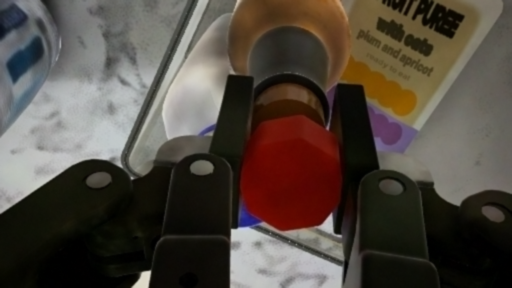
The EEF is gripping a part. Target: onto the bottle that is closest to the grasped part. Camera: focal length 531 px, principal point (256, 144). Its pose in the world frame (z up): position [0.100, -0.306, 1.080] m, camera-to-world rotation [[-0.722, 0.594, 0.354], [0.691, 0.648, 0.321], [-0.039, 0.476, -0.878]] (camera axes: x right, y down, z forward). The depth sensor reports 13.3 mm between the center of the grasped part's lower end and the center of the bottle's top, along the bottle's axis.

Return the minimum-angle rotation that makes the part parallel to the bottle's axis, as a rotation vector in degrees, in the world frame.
[-4, 2, 0]

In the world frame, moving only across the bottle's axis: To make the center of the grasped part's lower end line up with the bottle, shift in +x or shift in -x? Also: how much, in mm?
0 mm

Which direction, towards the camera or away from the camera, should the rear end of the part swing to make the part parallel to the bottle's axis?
away

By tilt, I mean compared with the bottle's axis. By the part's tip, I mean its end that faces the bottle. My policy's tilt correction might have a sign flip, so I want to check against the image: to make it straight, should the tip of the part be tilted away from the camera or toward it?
The tip should be tilted toward the camera.

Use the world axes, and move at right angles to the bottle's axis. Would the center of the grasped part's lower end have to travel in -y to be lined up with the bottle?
yes

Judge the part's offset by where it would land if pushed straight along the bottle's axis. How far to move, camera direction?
1 mm toward the camera.

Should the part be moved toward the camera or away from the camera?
toward the camera

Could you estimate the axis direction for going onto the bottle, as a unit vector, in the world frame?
[0.00, 0.00, -1.00]
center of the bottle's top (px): (287, 133)
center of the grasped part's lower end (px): (291, 161)
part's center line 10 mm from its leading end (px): (291, 180)
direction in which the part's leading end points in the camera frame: [0.07, -0.41, 0.91]
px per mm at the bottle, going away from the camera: 3.4
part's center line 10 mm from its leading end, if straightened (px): (292, 183)
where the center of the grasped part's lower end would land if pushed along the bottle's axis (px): (290, 135)
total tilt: 5°
